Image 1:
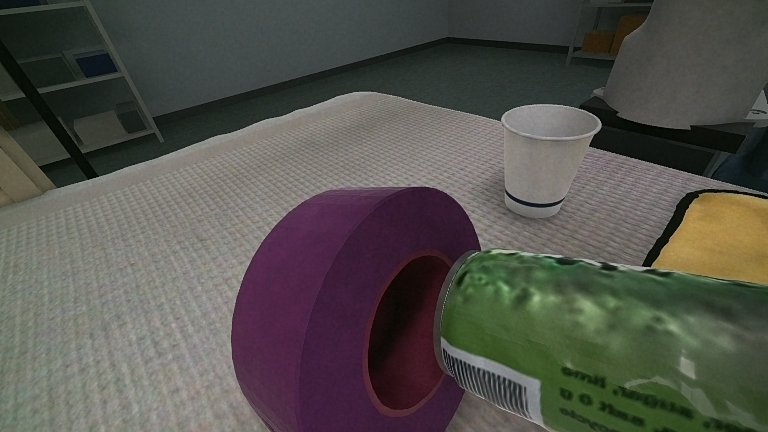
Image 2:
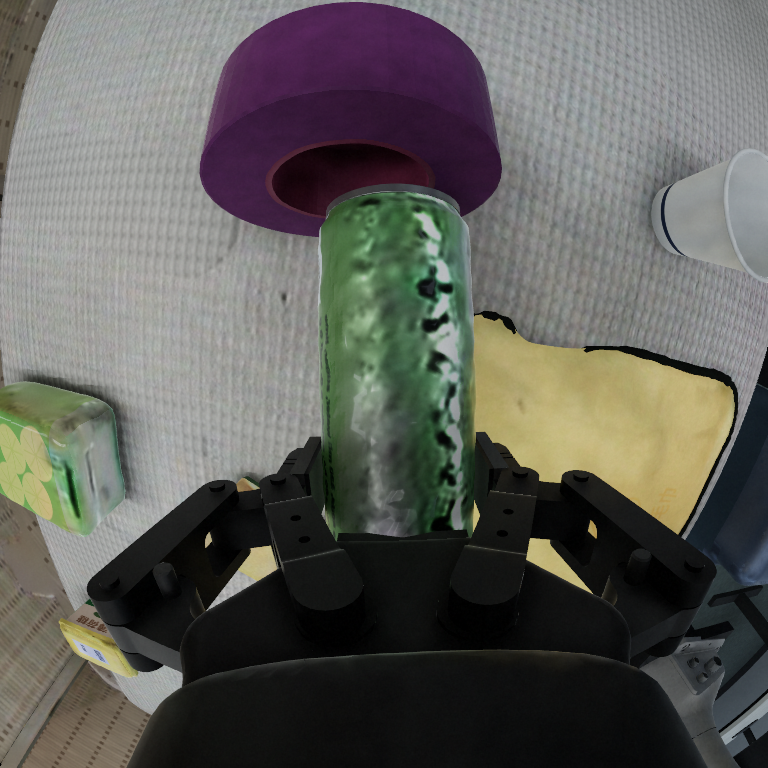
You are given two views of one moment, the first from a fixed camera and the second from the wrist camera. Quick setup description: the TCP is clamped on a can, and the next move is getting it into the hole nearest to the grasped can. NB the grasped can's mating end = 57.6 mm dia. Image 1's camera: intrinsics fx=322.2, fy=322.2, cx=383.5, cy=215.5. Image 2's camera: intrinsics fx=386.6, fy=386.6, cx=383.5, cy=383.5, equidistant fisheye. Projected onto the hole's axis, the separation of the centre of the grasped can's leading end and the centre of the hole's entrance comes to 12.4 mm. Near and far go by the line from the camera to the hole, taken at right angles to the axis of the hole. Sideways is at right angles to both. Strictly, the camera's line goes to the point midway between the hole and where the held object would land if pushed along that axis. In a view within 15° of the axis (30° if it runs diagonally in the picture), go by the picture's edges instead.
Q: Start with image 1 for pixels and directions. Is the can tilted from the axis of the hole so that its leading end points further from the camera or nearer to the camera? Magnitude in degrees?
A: 1 degree nearer
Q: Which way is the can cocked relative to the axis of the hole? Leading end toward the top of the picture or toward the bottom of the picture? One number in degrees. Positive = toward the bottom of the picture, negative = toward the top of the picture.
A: -1
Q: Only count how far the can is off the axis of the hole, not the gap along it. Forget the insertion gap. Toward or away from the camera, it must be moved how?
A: Toward the camera
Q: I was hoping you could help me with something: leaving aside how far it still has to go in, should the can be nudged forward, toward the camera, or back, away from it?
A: forward
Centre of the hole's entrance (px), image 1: (421, 330)
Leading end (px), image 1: (467, 311)
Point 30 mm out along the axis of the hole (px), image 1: (491, 355)
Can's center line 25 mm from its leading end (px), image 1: (529, 329)
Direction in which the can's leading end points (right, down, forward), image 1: [-0.74, -0.07, 0.67]
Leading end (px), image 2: (392, 213)
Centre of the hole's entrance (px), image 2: (350, 186)
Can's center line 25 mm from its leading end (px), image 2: (394, 274)
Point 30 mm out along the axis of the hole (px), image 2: (349, 255)
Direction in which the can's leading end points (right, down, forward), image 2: [-0.02, -1.00, -0.03]
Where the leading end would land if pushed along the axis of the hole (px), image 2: (392, 186)
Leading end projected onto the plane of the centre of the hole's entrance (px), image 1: (442, 304)
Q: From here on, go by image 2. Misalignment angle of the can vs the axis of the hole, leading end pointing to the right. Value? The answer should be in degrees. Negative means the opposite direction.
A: 0
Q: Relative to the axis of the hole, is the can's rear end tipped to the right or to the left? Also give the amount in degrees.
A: 0 degrees
